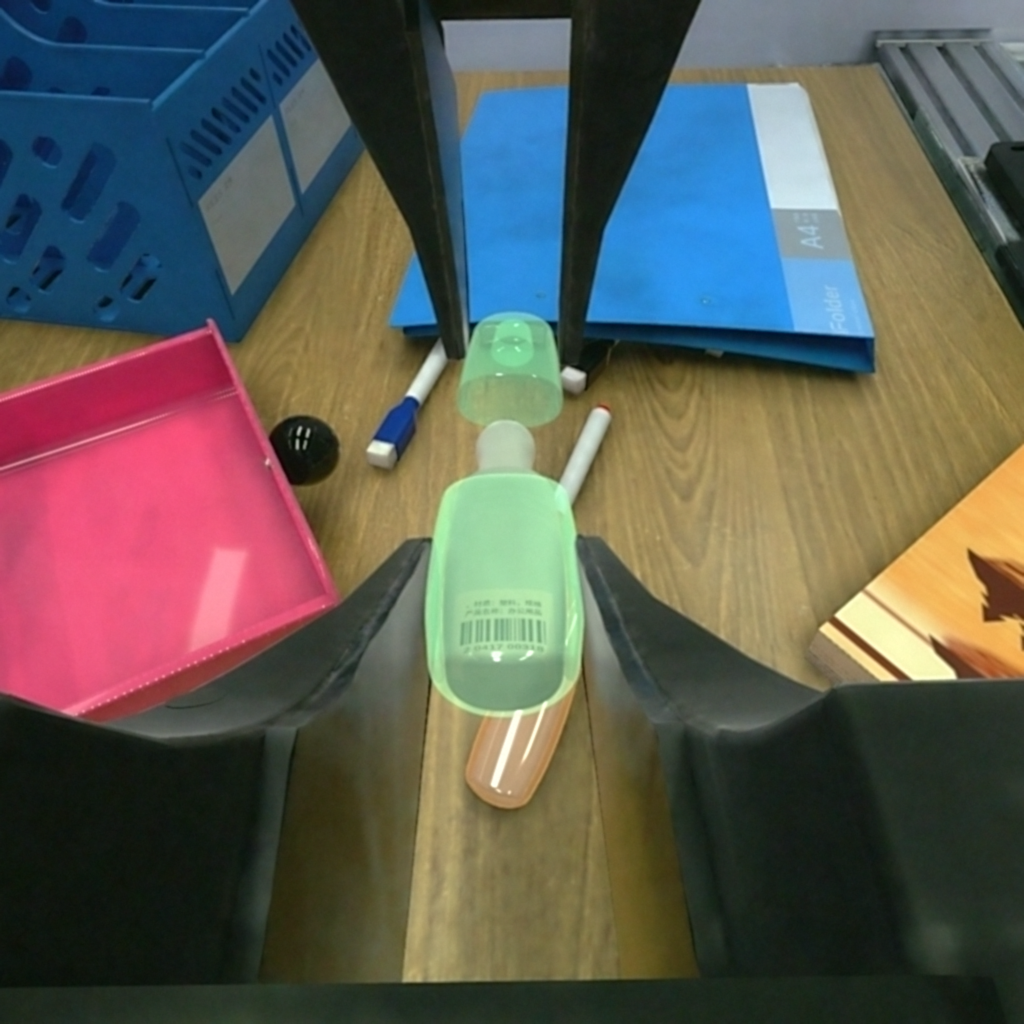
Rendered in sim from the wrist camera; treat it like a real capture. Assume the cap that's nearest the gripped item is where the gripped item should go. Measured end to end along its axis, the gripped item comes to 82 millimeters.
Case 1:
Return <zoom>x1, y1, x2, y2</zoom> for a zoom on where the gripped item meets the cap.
<zoom>400, 350, 610, 560</zoom>
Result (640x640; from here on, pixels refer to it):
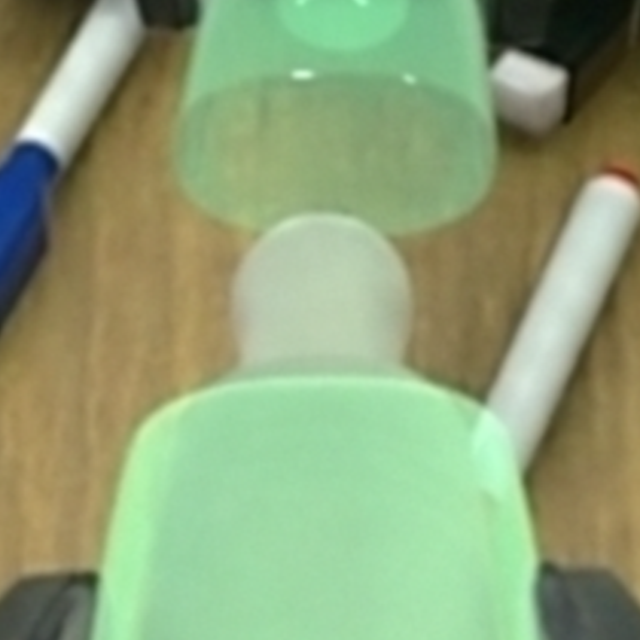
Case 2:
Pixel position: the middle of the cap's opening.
[333, 158]
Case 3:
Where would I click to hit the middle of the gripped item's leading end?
[323, 214]
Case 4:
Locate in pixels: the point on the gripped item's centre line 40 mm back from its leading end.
[319, 529]
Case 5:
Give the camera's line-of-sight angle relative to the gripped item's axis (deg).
29 deg
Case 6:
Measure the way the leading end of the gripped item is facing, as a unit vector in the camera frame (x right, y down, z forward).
[0.00, -0.59, 0.81]
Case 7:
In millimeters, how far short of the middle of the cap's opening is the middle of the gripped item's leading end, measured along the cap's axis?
4.8 mm
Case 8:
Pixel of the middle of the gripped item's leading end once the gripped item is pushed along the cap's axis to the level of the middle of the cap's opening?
[325, 181]
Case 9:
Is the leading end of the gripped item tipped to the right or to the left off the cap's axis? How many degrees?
left, 2 deg
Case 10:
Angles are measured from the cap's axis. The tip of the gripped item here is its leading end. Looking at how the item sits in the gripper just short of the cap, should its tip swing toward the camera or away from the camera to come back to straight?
Its tip should swing 3° toward the camera.
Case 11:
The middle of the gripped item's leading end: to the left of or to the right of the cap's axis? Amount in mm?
left, 0.6 mm
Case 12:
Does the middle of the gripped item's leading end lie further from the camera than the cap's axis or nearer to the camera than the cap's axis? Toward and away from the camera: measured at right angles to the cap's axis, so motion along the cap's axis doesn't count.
further
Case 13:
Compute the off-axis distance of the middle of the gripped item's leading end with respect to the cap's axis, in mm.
2.2 mm
